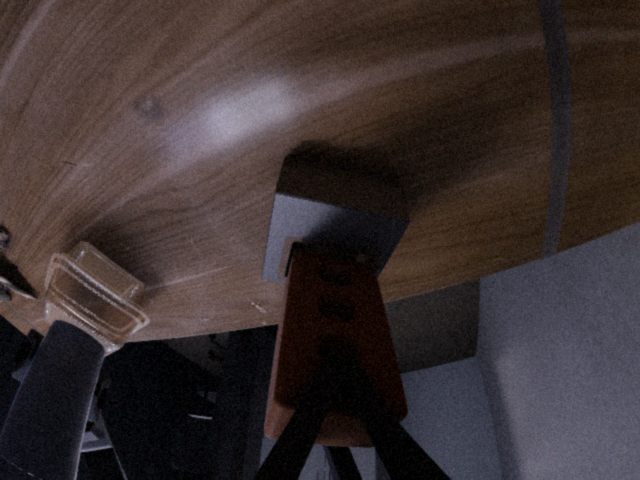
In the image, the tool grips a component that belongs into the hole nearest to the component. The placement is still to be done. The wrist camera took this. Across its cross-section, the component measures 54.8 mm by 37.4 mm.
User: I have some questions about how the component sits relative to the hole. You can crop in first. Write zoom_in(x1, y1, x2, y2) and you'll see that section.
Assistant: zoom_in(200, 150, 530, 480)
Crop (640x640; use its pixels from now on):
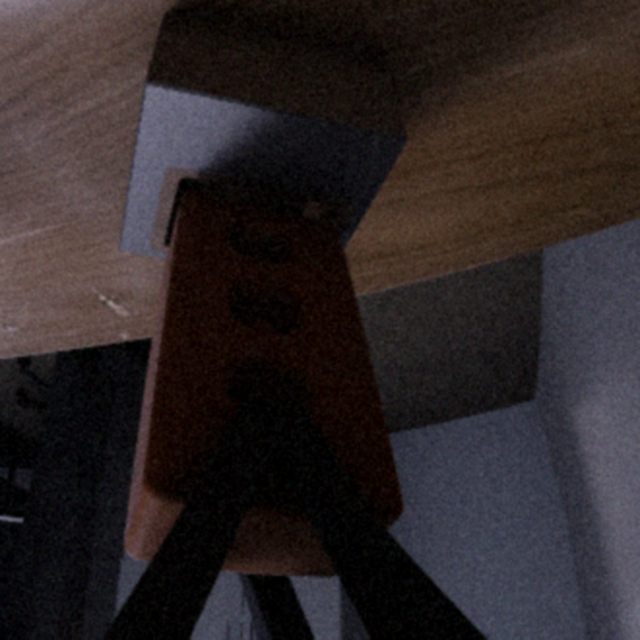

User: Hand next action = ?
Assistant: Swing the component's tail end 14° to the far side, pivoting on its leading end. Move the component 1 mm left and 2 mm to the near side. Then slide it straight in.

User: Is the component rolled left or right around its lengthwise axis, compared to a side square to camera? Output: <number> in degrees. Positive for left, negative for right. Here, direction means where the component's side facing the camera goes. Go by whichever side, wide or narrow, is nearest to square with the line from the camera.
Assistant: -17

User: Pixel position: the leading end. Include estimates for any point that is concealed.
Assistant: (248, 247)

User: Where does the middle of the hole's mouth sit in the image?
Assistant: (247, 228)

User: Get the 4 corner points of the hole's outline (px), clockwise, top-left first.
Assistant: (180, 175), (339, 207), (304, 271), (162, 246)

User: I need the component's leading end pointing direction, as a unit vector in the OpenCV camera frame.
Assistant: [0.00, -0.49, 0.87]

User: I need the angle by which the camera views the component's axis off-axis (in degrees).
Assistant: 36

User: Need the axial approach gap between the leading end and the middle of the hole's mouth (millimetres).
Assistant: 7

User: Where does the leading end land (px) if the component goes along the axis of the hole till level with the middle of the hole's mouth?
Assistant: (249, 231)
